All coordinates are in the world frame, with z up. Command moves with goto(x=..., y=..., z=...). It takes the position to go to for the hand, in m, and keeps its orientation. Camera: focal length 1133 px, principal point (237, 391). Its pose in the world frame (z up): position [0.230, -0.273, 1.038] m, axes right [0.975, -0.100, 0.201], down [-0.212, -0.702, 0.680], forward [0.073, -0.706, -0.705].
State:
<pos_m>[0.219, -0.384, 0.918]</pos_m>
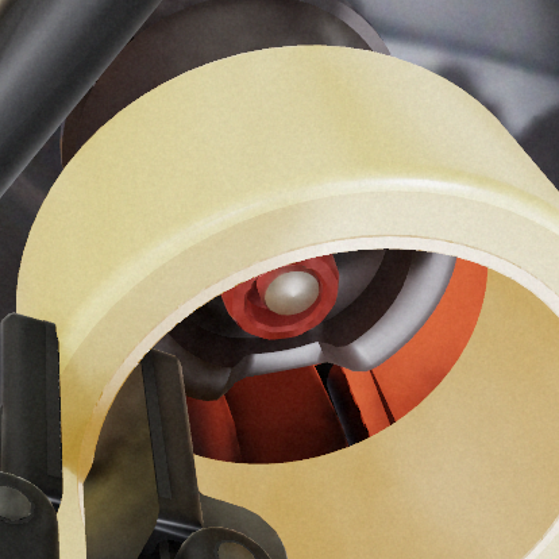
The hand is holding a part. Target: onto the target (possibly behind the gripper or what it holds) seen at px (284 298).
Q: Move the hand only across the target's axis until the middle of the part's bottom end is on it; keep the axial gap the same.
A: goto(x=0.221, y=-0.394, z=0.918)
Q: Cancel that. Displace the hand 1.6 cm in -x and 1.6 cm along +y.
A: goto(x=0.203, y=-0.368, z=0.918)
